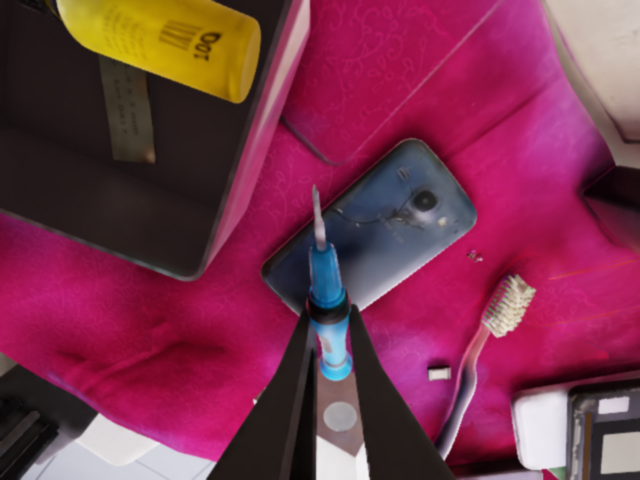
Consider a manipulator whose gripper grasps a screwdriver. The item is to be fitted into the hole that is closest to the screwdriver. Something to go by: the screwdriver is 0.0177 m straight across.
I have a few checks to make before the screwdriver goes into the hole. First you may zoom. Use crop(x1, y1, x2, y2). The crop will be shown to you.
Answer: crop(220, 190, 510, 480)
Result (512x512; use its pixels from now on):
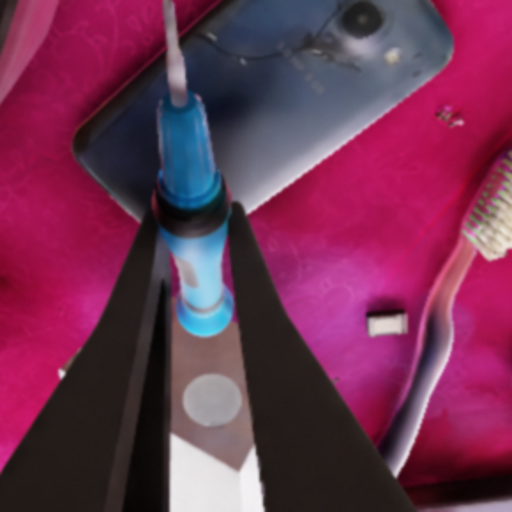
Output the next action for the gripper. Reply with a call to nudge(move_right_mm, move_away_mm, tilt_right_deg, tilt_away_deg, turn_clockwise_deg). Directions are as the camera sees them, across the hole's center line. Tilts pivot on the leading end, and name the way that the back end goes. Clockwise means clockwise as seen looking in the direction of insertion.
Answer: nudge(0.0, -5.7, 1, 27, 0)
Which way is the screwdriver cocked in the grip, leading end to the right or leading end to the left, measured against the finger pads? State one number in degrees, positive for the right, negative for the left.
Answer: -3
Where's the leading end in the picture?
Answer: (204, 306)
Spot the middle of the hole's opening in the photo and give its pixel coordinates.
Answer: (212, 398)
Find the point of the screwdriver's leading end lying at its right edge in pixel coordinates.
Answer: (233, 304)
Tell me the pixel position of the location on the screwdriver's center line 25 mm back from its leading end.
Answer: (200, 273)
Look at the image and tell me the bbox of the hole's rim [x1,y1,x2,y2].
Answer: [183, 373, 241, 426]
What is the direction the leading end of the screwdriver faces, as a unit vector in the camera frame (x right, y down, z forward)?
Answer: [0.08, 0.66, 0.75]
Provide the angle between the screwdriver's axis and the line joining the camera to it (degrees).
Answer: 20
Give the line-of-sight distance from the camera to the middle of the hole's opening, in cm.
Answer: 19.9 cm
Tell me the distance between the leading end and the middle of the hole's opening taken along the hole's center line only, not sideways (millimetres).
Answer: 31.7
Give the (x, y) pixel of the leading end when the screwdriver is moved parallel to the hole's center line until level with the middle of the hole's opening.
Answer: (210, 383)
